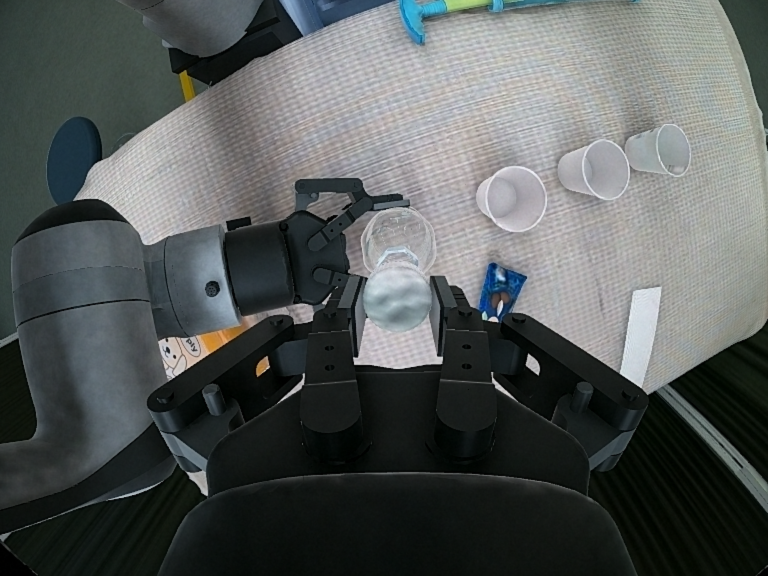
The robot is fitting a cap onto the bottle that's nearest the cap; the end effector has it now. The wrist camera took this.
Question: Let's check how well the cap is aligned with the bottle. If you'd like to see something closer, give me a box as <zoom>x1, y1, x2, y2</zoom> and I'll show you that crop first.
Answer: <zoom>340, 220, 460, 340</zoom>
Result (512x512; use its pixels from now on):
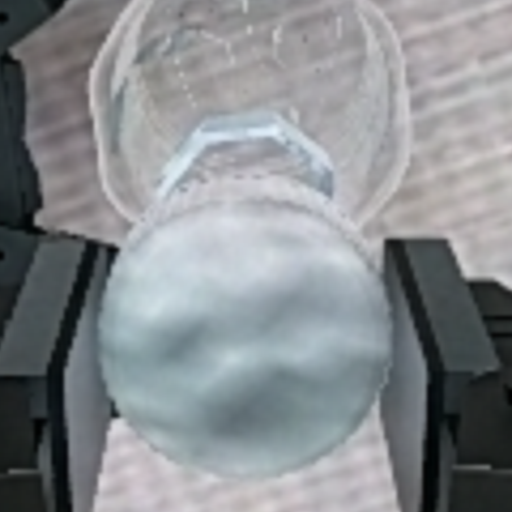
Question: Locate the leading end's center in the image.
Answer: (244,303)
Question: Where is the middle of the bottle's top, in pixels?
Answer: (247,216)
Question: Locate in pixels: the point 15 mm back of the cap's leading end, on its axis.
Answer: (245,341)
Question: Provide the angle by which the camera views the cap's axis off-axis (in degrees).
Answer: 15.3 degrees
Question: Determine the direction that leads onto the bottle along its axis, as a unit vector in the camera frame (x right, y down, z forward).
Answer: [0.05, -0.27, 0.96]
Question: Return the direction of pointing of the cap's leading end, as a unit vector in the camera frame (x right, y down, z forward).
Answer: [0.04, -0.25, 0.97]
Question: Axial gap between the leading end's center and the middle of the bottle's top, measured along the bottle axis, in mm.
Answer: Hard to tell when looking along the axis: about 29 to 50 mm. A side view would help.
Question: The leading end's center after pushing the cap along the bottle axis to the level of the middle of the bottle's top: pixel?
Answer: (247,235)
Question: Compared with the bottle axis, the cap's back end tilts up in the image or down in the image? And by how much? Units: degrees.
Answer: Up, 1.1 degrees
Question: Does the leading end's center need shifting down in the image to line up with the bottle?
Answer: No
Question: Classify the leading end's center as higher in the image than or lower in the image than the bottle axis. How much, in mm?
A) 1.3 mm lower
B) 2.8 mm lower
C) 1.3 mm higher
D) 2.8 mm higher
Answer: B
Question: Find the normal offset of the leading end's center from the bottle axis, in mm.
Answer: 2.8 mm
